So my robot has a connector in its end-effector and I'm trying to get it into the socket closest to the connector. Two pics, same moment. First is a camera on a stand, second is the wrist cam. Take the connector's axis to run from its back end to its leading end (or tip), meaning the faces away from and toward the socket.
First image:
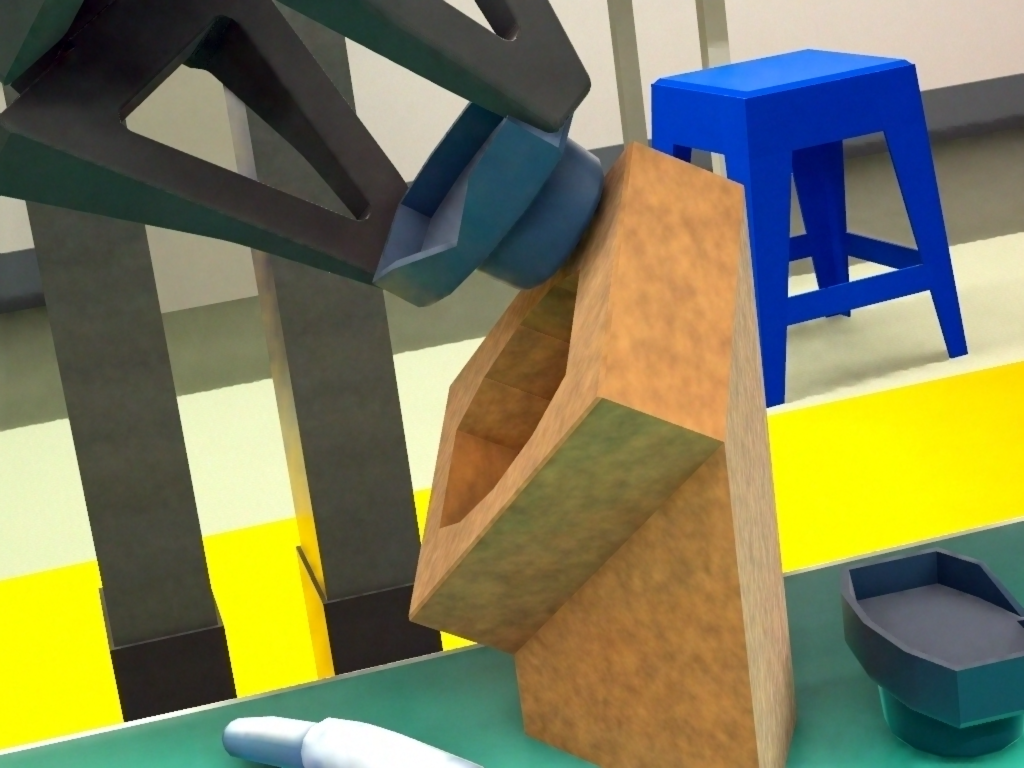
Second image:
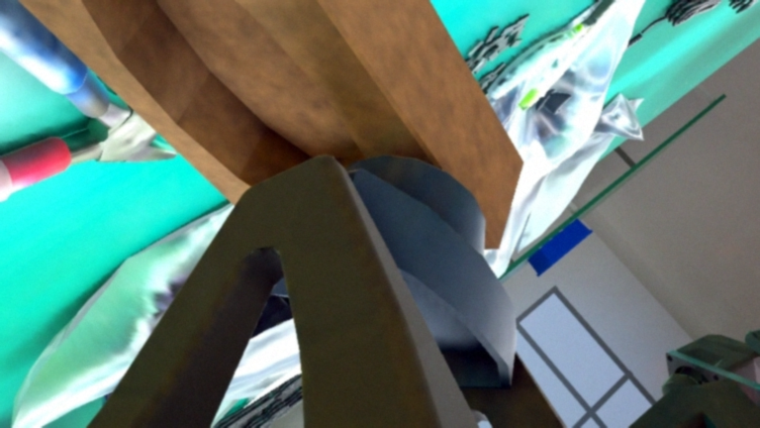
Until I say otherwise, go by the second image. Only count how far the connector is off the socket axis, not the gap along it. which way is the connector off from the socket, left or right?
right

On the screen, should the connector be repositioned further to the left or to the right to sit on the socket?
It should be repositioned further to the left.

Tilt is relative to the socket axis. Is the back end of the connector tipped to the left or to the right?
right

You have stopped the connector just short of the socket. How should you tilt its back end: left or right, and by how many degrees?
Left, 7°
